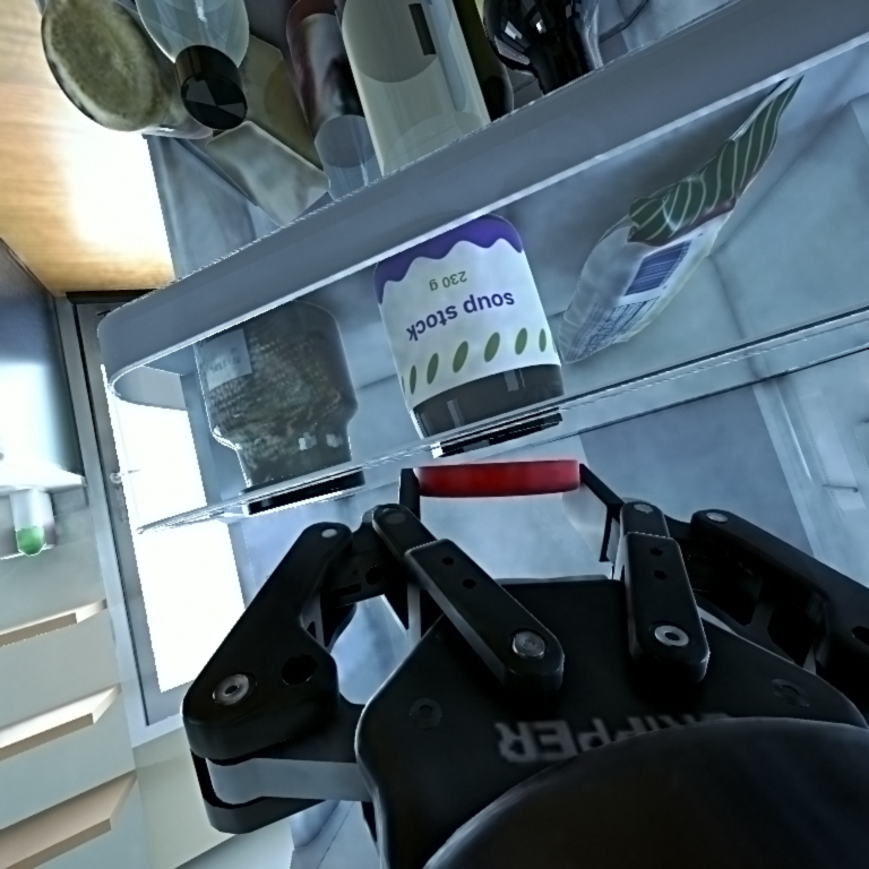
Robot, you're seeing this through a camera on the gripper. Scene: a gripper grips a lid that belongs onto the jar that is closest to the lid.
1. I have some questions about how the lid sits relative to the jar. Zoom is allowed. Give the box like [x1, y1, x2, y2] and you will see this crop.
[320, 350, 600, 630]
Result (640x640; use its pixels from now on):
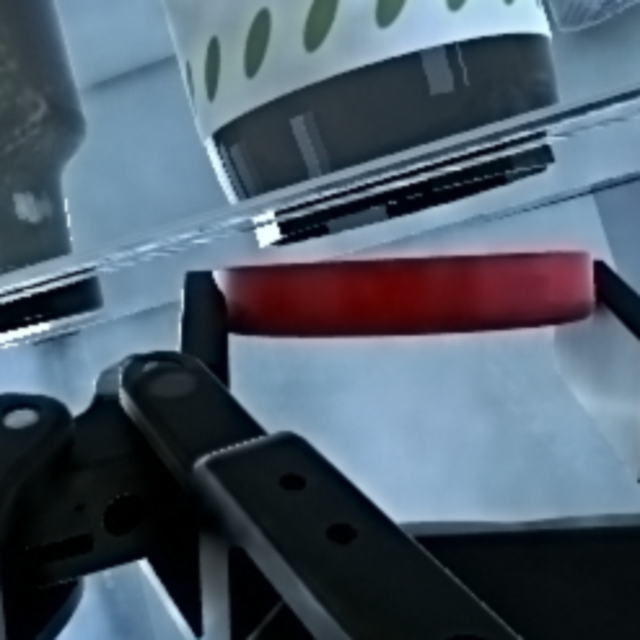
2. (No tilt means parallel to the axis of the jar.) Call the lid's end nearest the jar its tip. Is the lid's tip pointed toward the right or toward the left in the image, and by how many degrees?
Toward the right, 12°
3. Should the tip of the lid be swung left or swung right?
It should be swung left.
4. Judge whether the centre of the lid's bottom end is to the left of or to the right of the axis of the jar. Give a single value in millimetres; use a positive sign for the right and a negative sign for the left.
-4.1
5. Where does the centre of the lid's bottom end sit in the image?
(396, 259)
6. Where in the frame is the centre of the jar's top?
(406, 209)
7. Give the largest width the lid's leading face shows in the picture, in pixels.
379 px
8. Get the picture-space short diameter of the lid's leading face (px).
3 px
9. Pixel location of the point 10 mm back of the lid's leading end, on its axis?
(400, 317)
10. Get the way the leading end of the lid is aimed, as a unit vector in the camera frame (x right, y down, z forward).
[-0.05, -1.00, 0.08]
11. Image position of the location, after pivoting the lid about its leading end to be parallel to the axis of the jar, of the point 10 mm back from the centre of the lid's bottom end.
(412, 315)
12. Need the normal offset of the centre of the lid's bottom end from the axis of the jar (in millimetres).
16.1 mm
